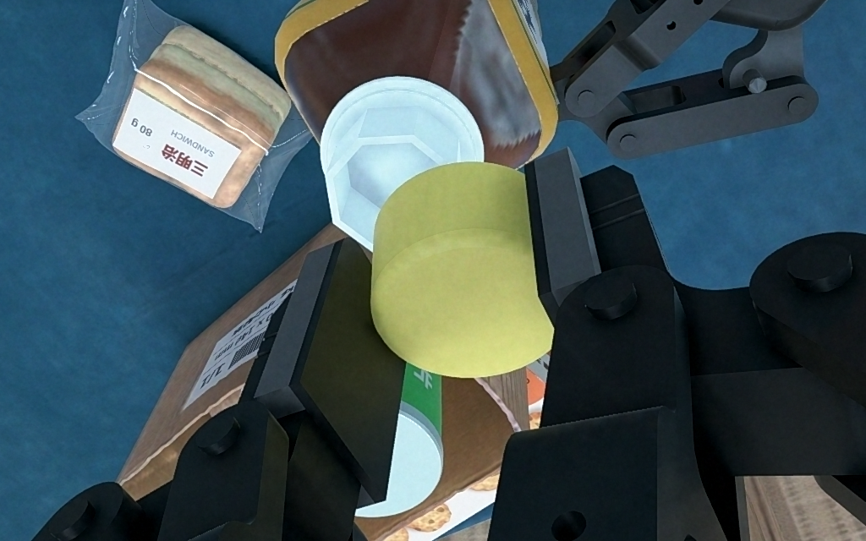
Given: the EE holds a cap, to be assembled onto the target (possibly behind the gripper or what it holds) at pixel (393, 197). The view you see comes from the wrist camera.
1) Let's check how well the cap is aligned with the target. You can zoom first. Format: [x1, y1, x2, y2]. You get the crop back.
[260, 10, 730, 480]
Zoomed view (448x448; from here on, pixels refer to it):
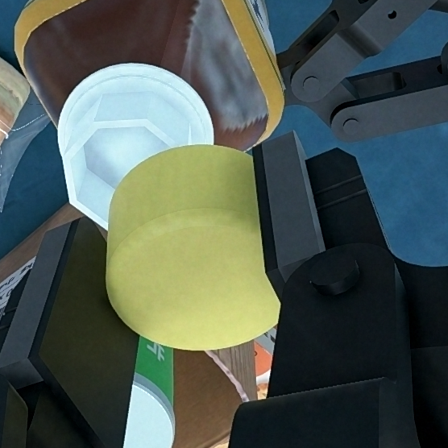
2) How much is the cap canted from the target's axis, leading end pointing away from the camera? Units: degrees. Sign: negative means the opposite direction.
-9
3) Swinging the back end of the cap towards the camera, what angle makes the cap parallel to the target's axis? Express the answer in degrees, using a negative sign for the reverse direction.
9
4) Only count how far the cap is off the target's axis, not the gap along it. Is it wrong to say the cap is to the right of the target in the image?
No
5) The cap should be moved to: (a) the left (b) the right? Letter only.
a
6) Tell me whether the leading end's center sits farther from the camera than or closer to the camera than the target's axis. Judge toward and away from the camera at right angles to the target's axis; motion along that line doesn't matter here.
closer
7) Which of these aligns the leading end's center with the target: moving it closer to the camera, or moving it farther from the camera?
farther
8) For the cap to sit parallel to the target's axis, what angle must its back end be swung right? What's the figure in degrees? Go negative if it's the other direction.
-5
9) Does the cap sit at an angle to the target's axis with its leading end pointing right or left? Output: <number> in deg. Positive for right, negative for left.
-5
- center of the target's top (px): [127, 178]
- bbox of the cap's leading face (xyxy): [108, 143, 289, 282]
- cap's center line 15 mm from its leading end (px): [202, 279]
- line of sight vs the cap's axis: 40°
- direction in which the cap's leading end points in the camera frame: [-0.01, -0.67, 0.74]
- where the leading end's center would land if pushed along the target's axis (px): [201, 172]
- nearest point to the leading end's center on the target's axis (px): [117, 224]
